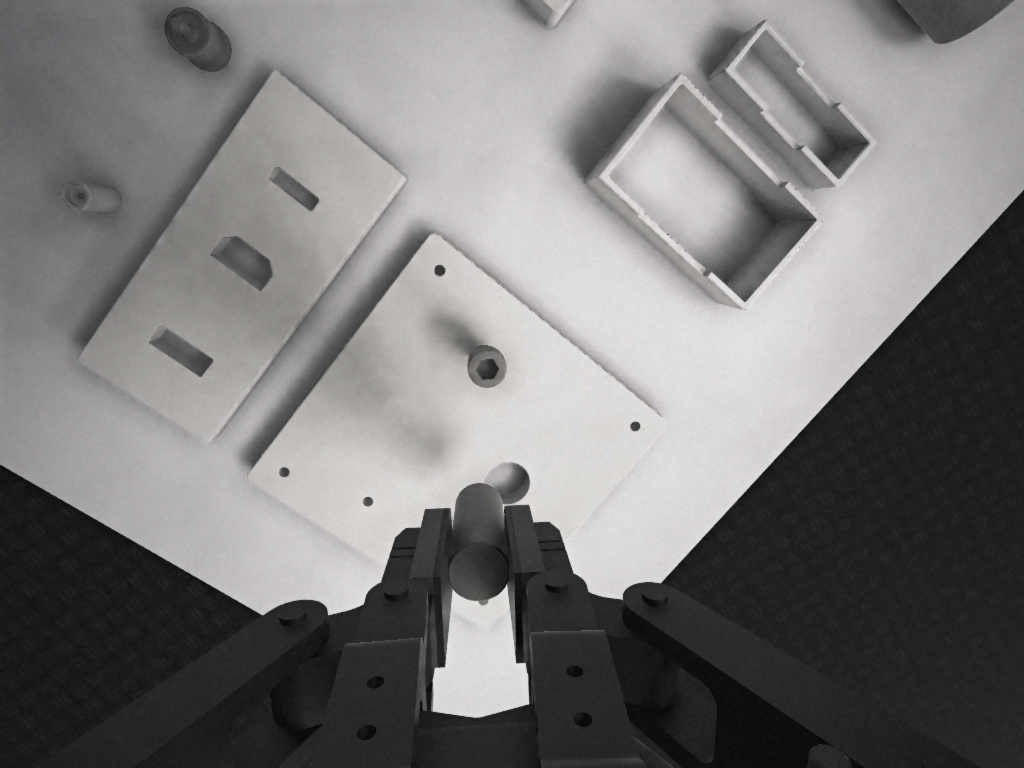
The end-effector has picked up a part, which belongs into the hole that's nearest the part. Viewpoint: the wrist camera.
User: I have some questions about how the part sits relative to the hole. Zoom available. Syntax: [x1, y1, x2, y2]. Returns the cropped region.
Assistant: [400, 420, 610, 630]
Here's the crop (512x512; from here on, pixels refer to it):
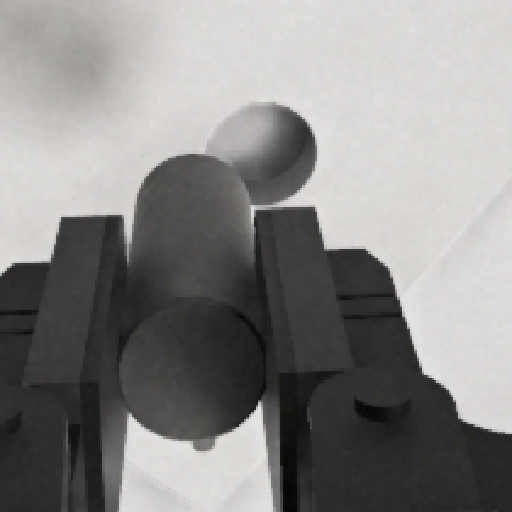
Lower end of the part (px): (192, 208)
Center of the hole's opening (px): (260, 154)
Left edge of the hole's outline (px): (205, 163)
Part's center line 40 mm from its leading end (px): (192, 333)
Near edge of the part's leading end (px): (184, 153)
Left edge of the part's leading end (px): (135, 217)
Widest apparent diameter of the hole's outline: 111 px
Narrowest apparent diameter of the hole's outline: 102 px
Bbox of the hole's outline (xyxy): [205, 102, 315, 205]
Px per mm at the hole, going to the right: 6.6
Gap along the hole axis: 21.6 mm
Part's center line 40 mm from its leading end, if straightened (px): (207, 375)
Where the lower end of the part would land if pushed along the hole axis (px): (187, 143)

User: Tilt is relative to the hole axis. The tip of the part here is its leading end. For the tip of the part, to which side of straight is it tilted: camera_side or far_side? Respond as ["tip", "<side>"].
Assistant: ["tip", "far_side"]

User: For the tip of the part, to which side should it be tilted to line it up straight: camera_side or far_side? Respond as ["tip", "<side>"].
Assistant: ["tip", "camera_side"]

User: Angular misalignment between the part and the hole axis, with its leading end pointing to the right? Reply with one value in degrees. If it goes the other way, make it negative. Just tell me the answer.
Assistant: 1

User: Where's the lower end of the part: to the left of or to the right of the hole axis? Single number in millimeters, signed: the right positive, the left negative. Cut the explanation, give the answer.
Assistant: -10.8

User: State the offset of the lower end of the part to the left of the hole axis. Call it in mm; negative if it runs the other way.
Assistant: 10.8

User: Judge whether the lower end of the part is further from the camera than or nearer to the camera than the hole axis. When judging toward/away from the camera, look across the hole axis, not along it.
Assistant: Nearer

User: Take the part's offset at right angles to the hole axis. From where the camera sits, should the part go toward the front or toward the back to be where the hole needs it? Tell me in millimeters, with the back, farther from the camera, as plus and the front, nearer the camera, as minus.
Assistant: +3.8 mm
